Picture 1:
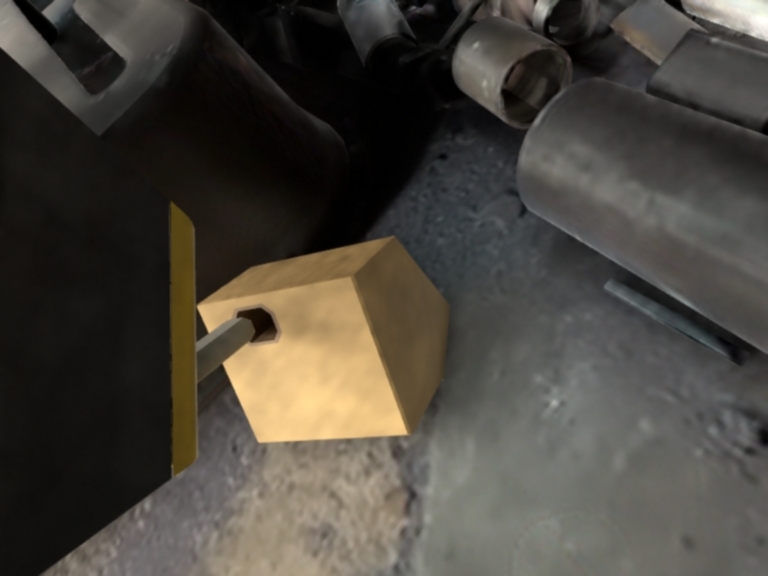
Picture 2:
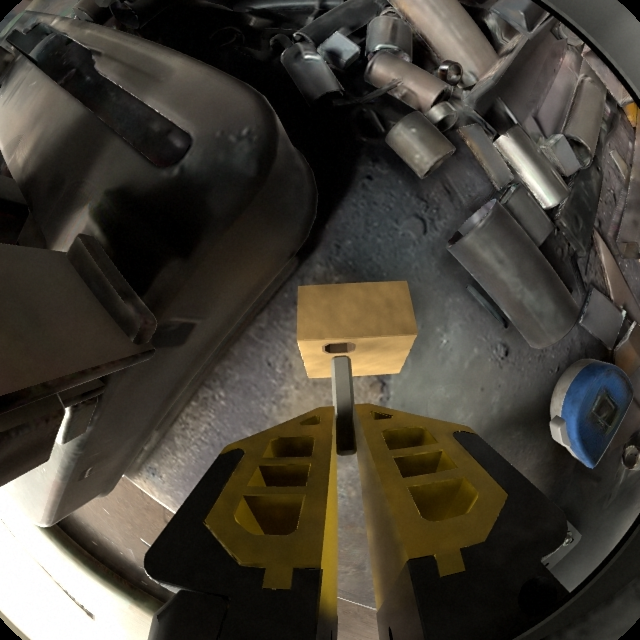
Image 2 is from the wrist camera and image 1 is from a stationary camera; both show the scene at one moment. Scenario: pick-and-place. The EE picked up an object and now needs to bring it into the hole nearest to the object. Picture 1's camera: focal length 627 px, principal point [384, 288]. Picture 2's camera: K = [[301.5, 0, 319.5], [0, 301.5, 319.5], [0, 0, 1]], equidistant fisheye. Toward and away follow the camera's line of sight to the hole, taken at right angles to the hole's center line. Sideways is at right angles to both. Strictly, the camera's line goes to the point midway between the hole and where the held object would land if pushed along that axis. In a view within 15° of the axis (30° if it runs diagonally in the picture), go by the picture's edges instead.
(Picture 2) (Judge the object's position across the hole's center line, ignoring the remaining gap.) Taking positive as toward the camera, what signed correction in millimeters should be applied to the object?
-2 mm

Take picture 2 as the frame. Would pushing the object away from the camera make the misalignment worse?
No

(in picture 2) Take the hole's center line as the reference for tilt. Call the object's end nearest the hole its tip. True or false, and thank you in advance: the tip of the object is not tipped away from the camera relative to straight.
False
